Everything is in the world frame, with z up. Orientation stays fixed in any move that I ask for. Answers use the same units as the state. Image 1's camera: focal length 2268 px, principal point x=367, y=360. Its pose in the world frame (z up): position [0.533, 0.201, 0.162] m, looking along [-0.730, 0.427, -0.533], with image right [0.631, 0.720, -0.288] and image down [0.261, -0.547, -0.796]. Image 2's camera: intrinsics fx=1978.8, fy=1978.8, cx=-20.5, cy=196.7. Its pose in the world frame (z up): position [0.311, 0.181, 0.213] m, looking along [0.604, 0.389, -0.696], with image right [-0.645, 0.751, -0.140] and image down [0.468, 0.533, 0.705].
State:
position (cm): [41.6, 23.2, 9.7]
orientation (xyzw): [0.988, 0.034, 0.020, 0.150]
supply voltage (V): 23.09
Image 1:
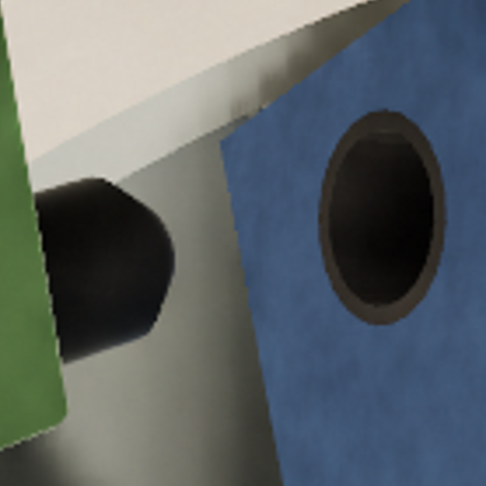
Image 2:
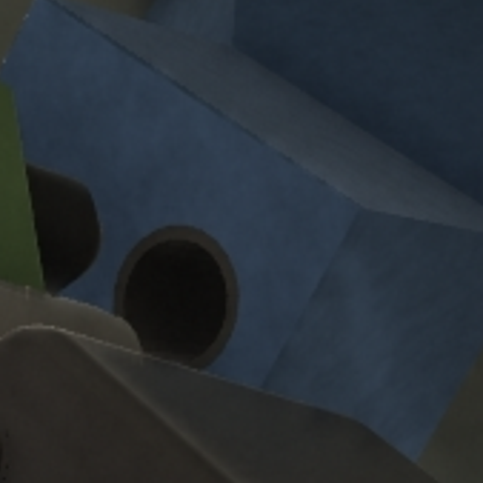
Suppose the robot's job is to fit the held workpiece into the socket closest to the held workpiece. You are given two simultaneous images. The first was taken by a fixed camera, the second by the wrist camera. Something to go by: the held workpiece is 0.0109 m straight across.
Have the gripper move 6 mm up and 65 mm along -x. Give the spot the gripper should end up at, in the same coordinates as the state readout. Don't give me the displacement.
[35.1, 23.2, 10.3]
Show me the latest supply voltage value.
23.09 V
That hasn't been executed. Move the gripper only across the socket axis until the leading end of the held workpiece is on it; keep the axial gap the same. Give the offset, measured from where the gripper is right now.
[0.3, 0.1, 0.3]
